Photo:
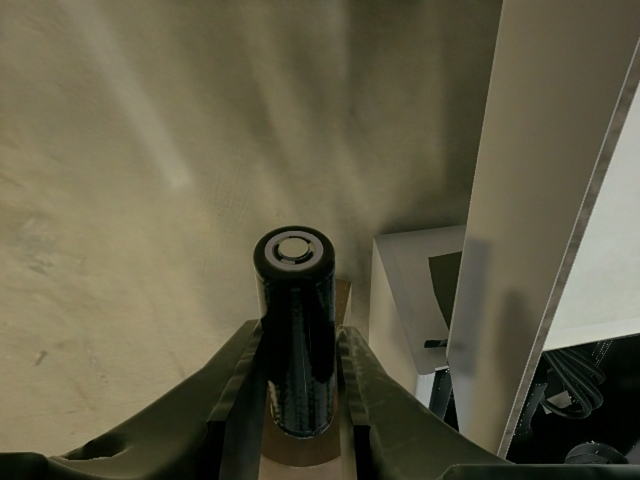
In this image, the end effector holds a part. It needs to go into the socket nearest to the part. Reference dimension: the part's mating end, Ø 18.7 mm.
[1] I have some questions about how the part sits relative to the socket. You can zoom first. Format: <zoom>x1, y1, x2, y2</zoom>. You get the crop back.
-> <zoom>200, 210, 470, 480</zoom>
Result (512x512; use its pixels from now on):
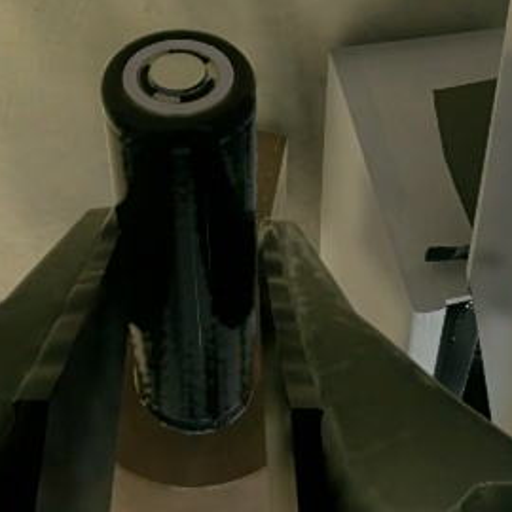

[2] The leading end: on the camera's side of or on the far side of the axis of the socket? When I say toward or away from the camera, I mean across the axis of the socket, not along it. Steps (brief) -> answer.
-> Leading end at (196, 382), socket at (196, 368)
Gap along the axis ≈ 10.5 mm
Pushed straight in, it lands at (199, 416)
Its miss has a component of 48.6 px towards the camera
Scale that way ≈ 5.39 px/mm
Offset = 48.6 / 5.39 = 9.0 mm
Answer: camera's side

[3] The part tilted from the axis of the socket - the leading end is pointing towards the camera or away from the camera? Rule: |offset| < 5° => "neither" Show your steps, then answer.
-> If it were straight, the part would be seen about 31° from end-on
It's seen about 32° from end-on
Its rear end leans 32 - 31 = 1° away from the camera, so its leading end points towards the camera
Answer: neither

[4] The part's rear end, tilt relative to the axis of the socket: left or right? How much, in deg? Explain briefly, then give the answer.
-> Leading end at (196, 382)
50 mm back along its center line: (184, 164)
If it were straight, that would be at (179, 172)
The difference has a component of 6.4 px right
At about 7.92 px/mm, that's 6.4 / 7.92 = 0.8 mm
Its rear end leans asin(0.8 / 50) = 1° that way, so its leading end points left
Answer: 1° right

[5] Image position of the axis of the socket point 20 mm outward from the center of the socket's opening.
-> (191, 299)

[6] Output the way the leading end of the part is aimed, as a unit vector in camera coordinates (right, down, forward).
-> [0.01, 0.76, 0.65]

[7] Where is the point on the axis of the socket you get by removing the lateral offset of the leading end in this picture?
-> (194, 333)

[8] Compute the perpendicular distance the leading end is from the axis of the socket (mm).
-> 9.0
